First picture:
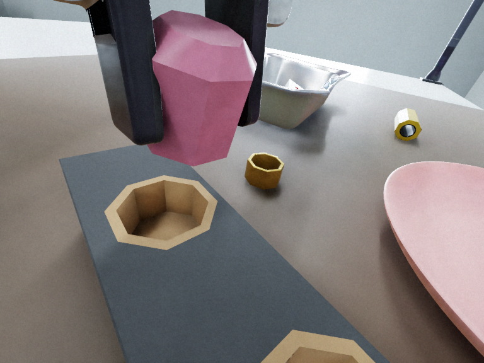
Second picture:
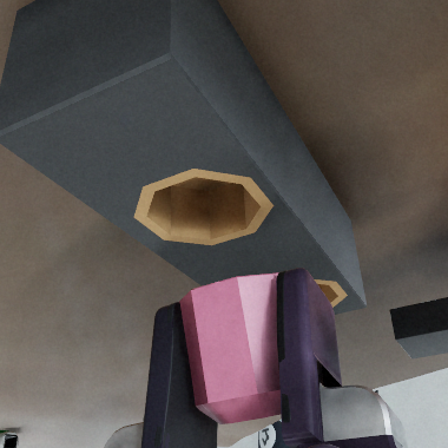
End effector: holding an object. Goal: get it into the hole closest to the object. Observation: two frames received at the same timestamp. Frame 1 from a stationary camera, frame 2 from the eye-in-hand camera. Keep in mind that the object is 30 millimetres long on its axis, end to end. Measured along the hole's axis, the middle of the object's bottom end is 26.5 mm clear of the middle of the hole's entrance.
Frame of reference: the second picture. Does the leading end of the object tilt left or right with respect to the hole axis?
Left
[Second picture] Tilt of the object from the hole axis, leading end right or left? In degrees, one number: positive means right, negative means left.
-7
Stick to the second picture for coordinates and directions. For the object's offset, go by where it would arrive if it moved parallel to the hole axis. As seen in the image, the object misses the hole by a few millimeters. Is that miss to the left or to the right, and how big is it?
To the right, 8.4 mm
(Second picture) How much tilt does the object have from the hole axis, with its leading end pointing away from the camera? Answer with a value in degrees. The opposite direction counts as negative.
-13
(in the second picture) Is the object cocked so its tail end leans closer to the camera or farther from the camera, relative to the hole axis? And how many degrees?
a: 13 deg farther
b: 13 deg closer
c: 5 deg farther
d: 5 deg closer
a
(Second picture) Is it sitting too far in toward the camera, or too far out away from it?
Too far in toward the camera
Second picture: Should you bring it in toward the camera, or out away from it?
Out away from it
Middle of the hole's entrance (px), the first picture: (165, 205)
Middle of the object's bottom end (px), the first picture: (188, 133)
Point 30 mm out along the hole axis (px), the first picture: (158, 128)
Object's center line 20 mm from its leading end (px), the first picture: (197, 71)
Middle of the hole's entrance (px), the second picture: (203, 211)
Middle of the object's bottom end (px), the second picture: (239, 289)
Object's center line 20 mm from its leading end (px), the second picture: (254, 372)
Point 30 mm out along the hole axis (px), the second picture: (206, 312)
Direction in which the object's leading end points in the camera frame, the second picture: [-0.18, -0.95, 0.28]
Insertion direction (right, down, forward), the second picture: [-0.06, -0.87, 0.48]
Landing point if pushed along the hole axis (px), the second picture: (234, 199)
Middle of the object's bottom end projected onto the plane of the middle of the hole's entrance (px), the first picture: (188, 196)
